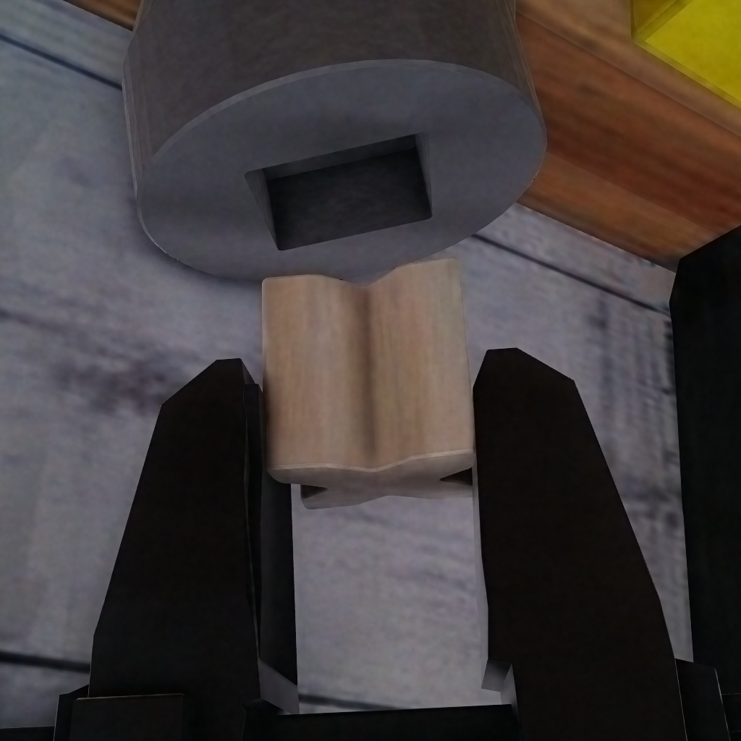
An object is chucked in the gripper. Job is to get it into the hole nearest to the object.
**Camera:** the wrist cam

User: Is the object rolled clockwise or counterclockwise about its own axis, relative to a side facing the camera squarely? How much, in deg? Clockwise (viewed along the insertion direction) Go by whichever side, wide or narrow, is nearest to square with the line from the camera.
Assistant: Counterclockwise, 7°
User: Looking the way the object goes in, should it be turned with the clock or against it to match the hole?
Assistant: With it
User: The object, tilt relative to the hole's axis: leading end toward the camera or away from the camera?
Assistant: Away
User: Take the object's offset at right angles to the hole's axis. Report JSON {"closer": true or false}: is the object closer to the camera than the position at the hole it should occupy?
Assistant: {"closer": true}
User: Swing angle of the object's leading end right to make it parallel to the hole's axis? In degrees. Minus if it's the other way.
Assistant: -8
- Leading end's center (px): (372, 306)
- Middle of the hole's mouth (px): (346, 197)
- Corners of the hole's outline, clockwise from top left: (242, 171), (428, 131), (432, 218), (278, 251)
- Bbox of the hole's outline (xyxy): [242, 131, 432, 251]
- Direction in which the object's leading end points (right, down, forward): [-0.05, -0.94, 0.34]
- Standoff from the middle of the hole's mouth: 27 mm
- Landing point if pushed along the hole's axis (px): (337, 137)
